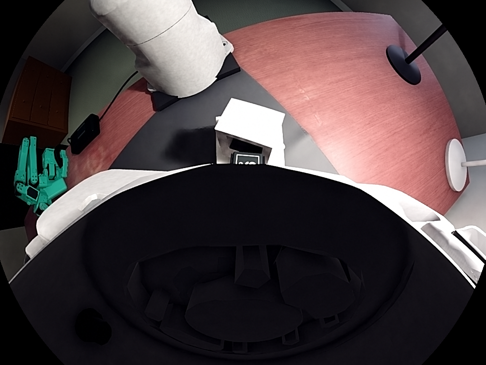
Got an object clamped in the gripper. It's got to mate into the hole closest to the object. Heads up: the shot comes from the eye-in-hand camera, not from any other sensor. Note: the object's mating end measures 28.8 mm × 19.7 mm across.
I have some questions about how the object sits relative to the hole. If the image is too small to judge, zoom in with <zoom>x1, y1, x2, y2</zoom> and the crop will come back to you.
<zoom>200, 90, 300, 190</zoom>
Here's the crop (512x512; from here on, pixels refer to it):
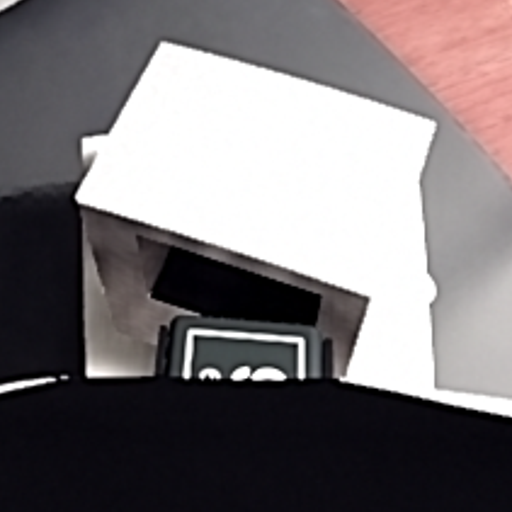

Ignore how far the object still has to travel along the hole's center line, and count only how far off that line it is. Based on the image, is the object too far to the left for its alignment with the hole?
No

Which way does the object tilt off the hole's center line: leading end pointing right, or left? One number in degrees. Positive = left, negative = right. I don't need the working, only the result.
15

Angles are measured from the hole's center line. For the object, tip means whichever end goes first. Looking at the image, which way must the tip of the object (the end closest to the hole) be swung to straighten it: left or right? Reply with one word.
right

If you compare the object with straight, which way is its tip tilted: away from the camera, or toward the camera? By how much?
Away from the camera, 18 degrees
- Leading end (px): [243, 347]
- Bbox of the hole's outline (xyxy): [135, 234, 321, 352]
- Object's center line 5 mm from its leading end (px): [242, 369]
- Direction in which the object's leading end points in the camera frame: [0.05, -0.87, 0.50]
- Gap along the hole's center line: 7.7 mm
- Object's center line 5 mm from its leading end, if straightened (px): [233, 371]
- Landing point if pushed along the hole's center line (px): [258, 310]
